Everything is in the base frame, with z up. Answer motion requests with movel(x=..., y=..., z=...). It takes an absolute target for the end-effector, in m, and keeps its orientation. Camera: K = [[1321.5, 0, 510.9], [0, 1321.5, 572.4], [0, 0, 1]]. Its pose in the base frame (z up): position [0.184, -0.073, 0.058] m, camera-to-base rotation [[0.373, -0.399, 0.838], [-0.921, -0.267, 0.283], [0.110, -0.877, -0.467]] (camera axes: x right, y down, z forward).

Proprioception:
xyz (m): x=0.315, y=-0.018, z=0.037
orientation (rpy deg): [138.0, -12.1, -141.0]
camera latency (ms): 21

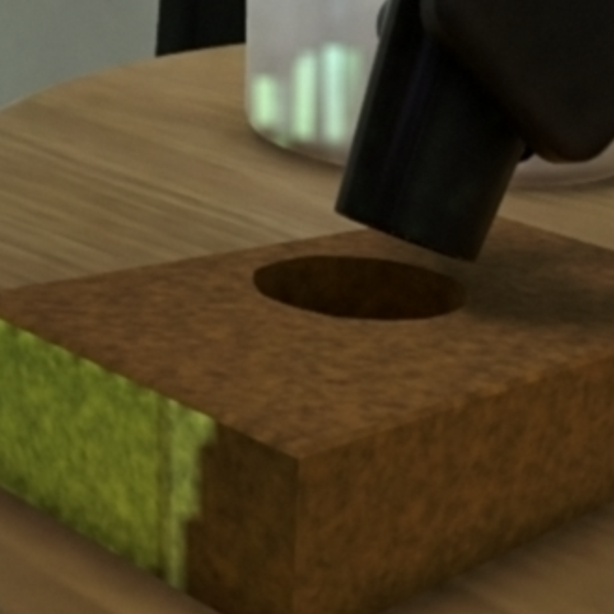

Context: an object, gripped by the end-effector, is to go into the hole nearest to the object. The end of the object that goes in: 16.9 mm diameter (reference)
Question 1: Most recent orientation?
[138.0, -12.1, -141.0]
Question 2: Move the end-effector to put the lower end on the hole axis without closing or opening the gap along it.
movel(x=0.313, y=-0.014, z=0.037)
